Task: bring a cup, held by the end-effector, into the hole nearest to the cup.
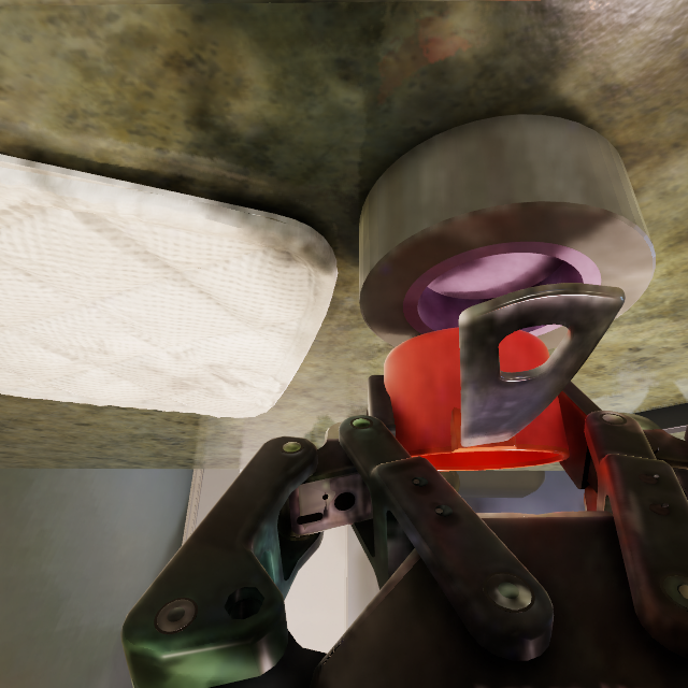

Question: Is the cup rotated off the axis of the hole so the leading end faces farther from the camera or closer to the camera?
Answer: Closer
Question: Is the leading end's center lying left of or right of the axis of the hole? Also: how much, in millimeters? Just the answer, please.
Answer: Left, 13 mm
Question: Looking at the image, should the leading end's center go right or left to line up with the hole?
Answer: Right
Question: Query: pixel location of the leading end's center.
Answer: [462, 351]
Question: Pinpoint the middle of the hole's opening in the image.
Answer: [497, 302]
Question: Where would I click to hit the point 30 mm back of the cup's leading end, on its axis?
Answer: [471, 444]
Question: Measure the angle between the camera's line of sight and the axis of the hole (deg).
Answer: 58.9 degrees
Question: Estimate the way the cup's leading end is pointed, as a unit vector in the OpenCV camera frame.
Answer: [-0.01, -0.94, 0.34]
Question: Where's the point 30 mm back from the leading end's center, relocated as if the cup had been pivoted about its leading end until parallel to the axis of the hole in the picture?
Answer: [472, 441]
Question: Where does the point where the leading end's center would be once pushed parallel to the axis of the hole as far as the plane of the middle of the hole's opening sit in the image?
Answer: [457, 307]
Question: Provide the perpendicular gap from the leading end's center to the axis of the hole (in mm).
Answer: 13 mm
